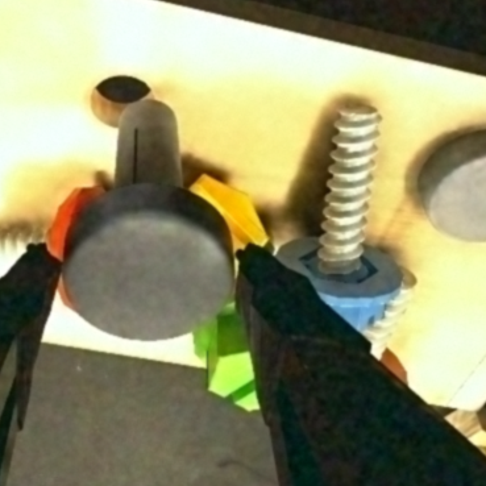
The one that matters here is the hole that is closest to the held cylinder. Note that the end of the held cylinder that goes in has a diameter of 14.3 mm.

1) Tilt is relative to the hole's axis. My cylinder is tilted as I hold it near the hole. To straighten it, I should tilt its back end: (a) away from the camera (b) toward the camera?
a

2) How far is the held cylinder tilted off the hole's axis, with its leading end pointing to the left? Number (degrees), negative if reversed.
0

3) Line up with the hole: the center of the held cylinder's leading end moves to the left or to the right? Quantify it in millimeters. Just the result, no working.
Left, 6.3 mm

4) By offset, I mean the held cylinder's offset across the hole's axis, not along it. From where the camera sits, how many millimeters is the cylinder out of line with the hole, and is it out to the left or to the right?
6.3 mm, to the right

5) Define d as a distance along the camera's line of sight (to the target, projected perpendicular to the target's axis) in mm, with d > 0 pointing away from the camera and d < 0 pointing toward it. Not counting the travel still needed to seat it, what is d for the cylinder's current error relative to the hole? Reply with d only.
-1.0

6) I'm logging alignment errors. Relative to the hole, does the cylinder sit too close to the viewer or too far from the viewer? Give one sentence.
It sits too close to the viewer.
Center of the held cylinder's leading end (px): [148, 123]
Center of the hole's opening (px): [122, 103]
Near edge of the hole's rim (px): [122, 75]
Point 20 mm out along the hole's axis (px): [120, 152]
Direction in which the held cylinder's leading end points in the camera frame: [-0.01, -0.57, 0.82]
